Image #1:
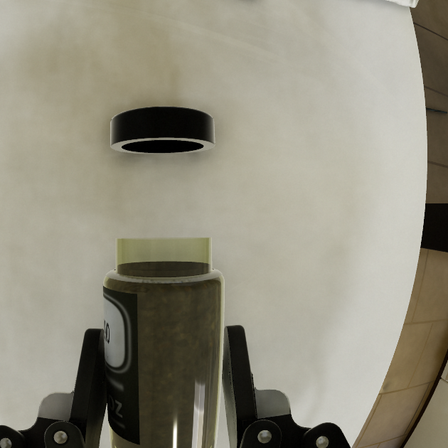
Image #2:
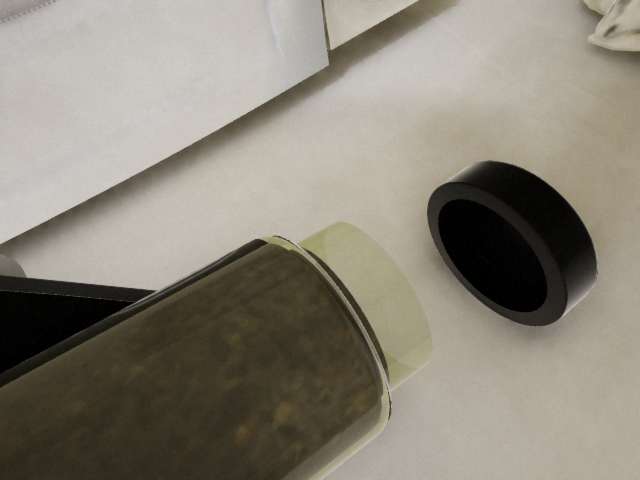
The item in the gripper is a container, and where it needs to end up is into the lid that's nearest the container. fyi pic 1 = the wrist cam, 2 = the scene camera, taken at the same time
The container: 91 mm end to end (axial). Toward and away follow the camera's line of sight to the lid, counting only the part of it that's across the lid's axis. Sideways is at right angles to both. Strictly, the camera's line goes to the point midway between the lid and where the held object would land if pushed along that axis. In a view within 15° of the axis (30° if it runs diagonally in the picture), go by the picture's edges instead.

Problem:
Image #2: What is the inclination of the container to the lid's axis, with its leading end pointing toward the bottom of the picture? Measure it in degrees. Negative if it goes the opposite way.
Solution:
3

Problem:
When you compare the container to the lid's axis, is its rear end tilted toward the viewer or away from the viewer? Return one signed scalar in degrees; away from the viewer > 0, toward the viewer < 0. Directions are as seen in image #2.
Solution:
-6

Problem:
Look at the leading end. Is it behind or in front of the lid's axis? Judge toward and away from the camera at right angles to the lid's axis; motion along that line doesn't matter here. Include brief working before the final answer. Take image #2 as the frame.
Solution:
Image #2: leading end at (372, 295), lid at (487, 256)
Image #1: leading end at (163, 238), lid at (162, 147)
Let g be the gap along the axis, d the offset away from image #2's camera, and s the offset downward in image #2
s ≈ -8.7 mm
In image #2 it looks 22.6 mm out along the axis: 0.86 g + 0.5 d + 0.02 s = 22.6
In image #1 it looks 0.0 mm across the axis (right is positive): -0.46 d + 0.89 s = 0.0
Solving: g = 36.3 mm, d = -16.8 mm
Answer: In front
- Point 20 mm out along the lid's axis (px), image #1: (163, 194)
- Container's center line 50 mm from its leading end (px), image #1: (163, 366)
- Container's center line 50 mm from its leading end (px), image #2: (144, 443)
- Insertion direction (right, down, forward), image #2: [0.80, -0.54, 0.26]
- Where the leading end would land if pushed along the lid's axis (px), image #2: (493, 205)
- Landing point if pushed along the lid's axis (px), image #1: (162, 139)

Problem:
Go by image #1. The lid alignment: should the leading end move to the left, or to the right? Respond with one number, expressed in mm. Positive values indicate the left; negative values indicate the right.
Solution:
0.1
